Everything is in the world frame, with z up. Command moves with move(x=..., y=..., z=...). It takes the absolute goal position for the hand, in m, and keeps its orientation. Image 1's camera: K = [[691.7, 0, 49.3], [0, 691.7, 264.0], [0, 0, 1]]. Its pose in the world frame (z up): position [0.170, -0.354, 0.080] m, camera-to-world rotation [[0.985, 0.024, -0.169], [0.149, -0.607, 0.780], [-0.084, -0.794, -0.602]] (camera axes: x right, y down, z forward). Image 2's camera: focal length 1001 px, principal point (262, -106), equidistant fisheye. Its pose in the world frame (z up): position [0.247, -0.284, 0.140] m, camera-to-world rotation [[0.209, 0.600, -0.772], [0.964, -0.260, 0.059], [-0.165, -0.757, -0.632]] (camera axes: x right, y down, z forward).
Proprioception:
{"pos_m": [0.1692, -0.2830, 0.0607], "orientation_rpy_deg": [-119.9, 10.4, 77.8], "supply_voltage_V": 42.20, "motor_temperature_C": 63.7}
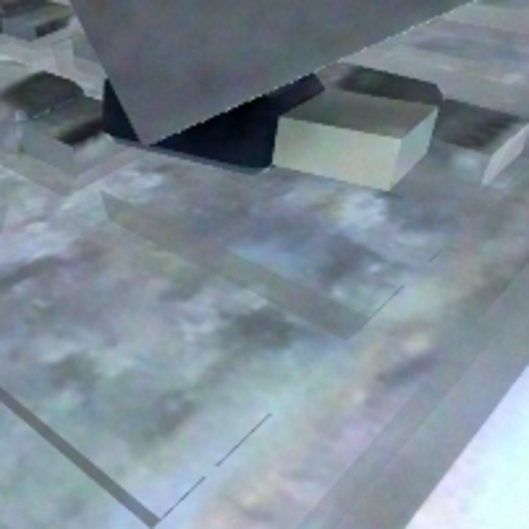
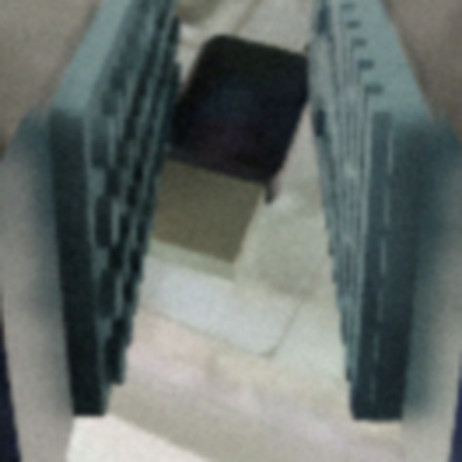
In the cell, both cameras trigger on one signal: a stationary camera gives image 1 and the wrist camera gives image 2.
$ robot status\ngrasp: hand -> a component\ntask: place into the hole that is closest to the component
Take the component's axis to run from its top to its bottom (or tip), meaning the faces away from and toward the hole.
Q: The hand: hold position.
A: move(x=0.1692, y=-0.2830, z=0.0607)
